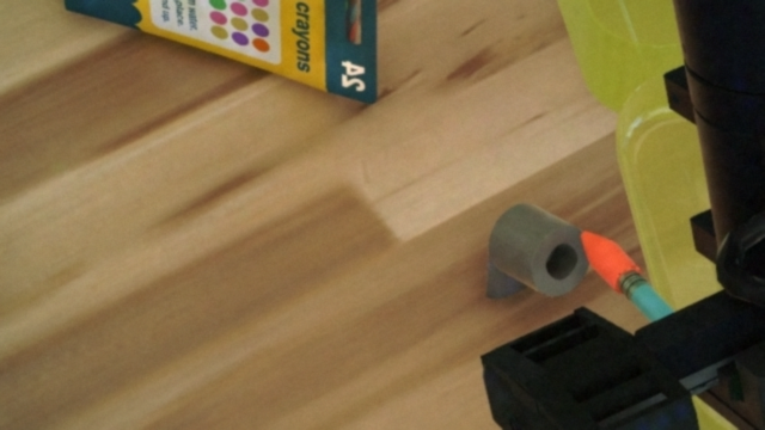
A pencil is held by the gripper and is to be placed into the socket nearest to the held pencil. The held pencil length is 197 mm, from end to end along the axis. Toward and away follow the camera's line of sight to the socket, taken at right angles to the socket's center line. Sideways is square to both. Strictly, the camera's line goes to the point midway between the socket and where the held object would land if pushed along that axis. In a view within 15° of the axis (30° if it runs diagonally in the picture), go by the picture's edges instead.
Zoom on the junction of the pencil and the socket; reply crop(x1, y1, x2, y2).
crop(530, 150, 670, 290)
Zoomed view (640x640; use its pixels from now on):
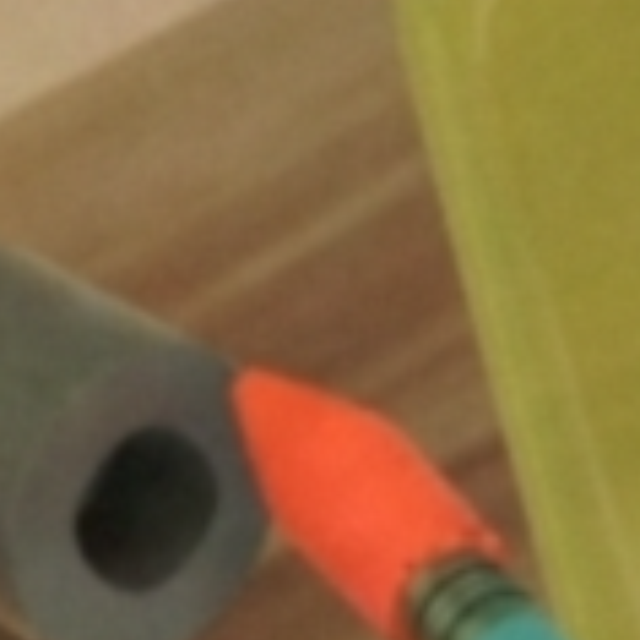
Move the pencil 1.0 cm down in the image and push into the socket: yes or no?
No. Tilt the pencil's rear end 14 degrees up in the image, pivoting on its leading end. Then make that move, and push it straight in.
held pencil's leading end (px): [270, 407]
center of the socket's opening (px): [146, 509]
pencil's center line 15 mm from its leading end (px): [384, 529]
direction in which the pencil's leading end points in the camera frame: [-0.45, -0.53, 0.72]
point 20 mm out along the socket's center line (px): [328, 610]
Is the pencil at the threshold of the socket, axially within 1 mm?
no
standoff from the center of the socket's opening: 0.6 cm
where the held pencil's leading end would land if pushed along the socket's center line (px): [213, 377]
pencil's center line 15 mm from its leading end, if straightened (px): [409, 481]
